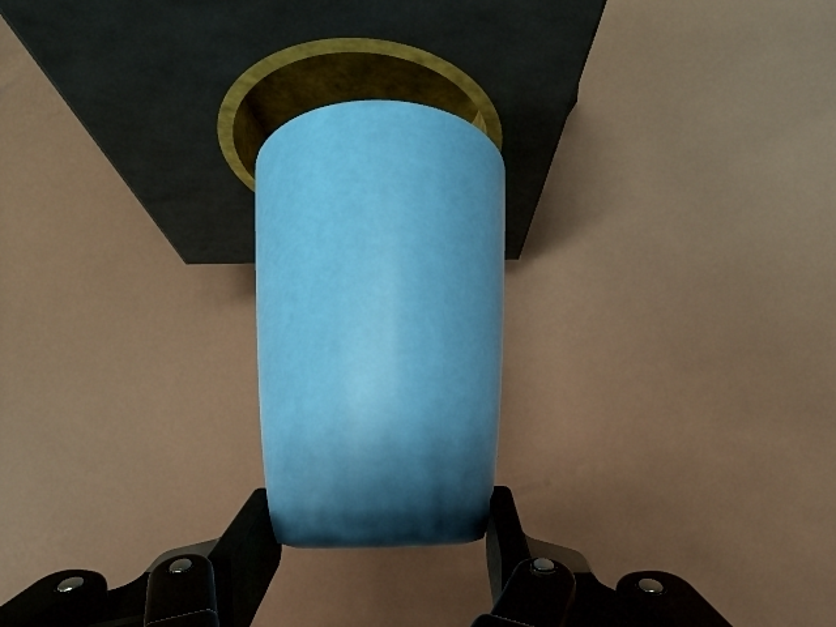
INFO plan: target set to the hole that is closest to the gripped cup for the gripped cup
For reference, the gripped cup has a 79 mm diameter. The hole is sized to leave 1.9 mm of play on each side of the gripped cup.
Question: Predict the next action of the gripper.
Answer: Tilt the gripped cup's back end 3.7 deg closer to the camera, pivoting on its leading end. Move the gripped cup 6.3 mm left. Then push it straight in.
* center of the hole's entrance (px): (362, 153)
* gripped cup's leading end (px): (381, 182)
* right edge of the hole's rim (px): (486, 157)
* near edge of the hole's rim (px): (361, 52)
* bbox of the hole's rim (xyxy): [232, 52, 487, 221]
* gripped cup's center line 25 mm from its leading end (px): (381, 251)
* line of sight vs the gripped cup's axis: 57.3 deg
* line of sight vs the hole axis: 50.9 deg
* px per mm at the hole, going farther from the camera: 2.0
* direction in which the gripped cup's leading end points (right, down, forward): [-0.02, -0.94, 0.34]
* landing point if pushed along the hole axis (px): (382, 153)
